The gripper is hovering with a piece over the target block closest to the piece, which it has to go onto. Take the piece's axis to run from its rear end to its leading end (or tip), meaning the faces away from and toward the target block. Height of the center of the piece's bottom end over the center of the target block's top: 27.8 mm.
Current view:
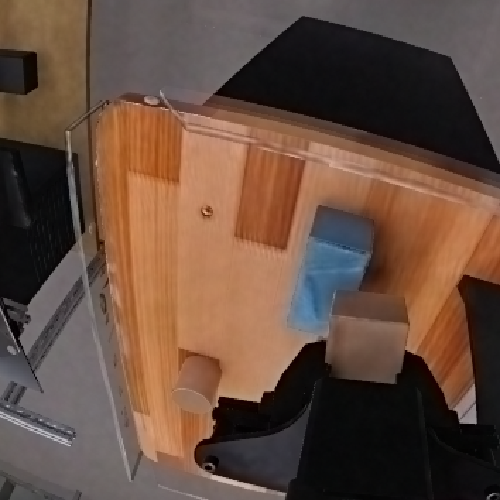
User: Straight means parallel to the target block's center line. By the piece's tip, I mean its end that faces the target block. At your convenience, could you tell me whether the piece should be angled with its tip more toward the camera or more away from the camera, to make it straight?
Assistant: Toward
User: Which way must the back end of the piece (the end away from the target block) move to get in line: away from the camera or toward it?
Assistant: Away from the camera
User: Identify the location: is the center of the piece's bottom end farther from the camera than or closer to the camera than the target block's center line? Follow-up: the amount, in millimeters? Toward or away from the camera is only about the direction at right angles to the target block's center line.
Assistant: farther, 8 mm
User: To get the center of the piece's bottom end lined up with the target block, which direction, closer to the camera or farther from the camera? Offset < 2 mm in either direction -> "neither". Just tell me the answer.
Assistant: closer
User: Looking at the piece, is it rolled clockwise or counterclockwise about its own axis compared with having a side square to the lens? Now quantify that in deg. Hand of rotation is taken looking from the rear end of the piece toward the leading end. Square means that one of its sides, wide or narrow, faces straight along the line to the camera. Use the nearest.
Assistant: clockwise, 4°
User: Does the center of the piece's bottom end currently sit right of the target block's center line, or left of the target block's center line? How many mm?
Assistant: right, 21 mm
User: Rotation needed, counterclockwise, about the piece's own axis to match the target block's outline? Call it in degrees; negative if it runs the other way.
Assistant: -11
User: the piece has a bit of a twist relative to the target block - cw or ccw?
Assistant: ccw
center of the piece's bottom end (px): (361, 355)
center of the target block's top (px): (324, 294)
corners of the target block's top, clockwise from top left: (308, 236), (373, 254), (338, 342), (283, 327)
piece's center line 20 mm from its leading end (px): (360, 379)
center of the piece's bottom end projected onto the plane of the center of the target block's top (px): (365, 311)
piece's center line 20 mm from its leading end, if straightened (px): (357, 392)
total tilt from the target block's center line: 22°
